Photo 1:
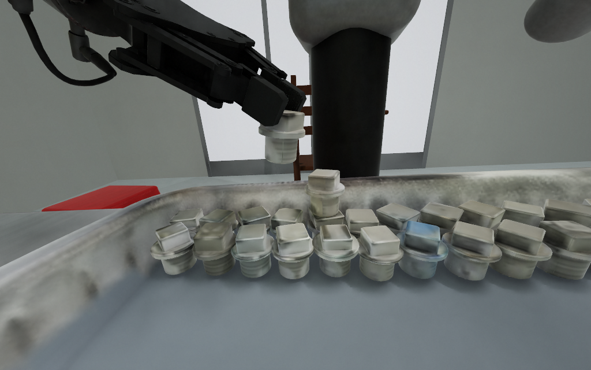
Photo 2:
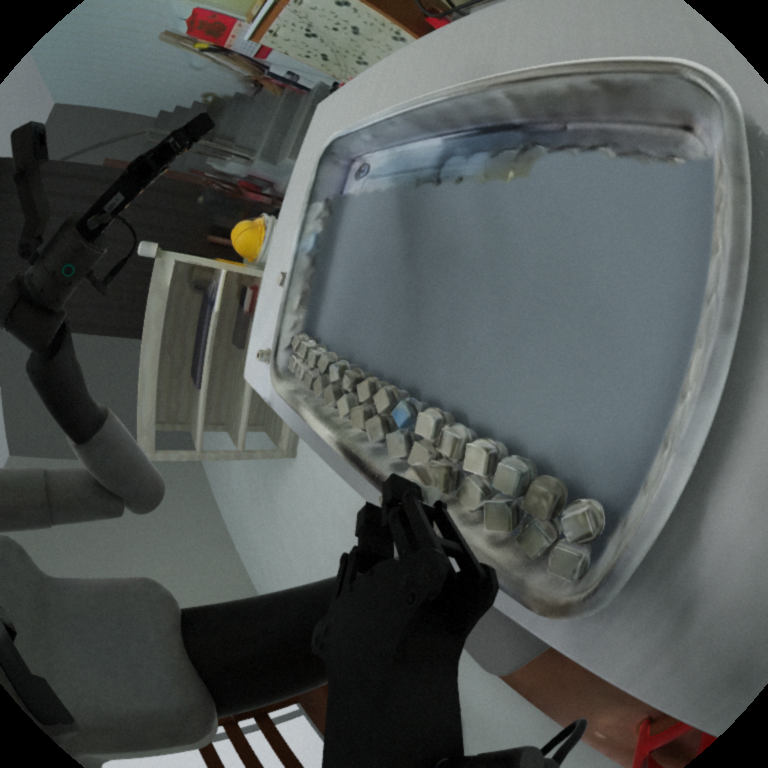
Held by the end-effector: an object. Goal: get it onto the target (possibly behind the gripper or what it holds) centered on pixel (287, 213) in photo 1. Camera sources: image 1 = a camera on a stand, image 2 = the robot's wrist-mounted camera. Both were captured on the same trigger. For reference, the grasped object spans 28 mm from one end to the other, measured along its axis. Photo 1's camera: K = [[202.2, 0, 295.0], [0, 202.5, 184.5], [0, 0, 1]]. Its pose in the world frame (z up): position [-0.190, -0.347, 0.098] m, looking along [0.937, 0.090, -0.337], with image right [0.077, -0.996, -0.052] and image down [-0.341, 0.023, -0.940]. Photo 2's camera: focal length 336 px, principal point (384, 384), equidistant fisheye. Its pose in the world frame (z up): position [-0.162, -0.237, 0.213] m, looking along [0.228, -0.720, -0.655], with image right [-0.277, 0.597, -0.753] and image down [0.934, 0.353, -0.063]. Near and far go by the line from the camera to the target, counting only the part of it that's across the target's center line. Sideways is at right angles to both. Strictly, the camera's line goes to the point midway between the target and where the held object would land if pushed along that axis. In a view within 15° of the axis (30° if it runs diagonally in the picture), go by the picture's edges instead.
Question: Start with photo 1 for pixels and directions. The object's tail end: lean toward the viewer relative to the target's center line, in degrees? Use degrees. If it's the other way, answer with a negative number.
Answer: 6

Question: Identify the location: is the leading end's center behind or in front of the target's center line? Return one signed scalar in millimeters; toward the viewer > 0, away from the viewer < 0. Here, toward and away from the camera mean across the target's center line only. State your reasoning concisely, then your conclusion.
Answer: Photo 1: leading end at (280, 159), target at (287, 213)
Photo 2: leading end at (432, 502), target at (468, 495)
Let g be the gap along the axis, d the offset away from photo 1's camera, and s the offset to the right in photo 1
s ≈ -1.8 mm
In photo 1 it looks 33.8 mm out along the axis: 0.89 g + 0.46 d = 33.8
In photo 2 it looks -2.3 mm across the axis (down is positive): 0.78 d - 0.63 s = -2.3
Solving: g = 40.3 mm, d = -4.4 mm
Answer: 4.4

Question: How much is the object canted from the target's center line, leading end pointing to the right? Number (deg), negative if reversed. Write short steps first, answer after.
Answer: Leading end at (280, 159)
20 mm back along its center line: (282, 126)
If it were straight, that would be at (277, 126)
The difference has a component of 4.4 px to the right
At about 1.7 px/mm, that's 4.4 / 1.7 = 2.6 mm
Its tail end leans asin(2.6 / 20) = 7° that way, so its leading end points to the left
Answer: -7
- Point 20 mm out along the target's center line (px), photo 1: (285, 187)
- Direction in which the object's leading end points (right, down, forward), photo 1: [-0.08, 0.90, 0.42]
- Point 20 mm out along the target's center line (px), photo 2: (450, 501)
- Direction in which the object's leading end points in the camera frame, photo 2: [0.81, 0.19, 0.56]
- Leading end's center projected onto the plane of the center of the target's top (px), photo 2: (472, 490)
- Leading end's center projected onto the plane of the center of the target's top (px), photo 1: (284, 216)

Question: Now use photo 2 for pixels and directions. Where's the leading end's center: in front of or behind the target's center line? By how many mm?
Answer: 4.1 mm in front
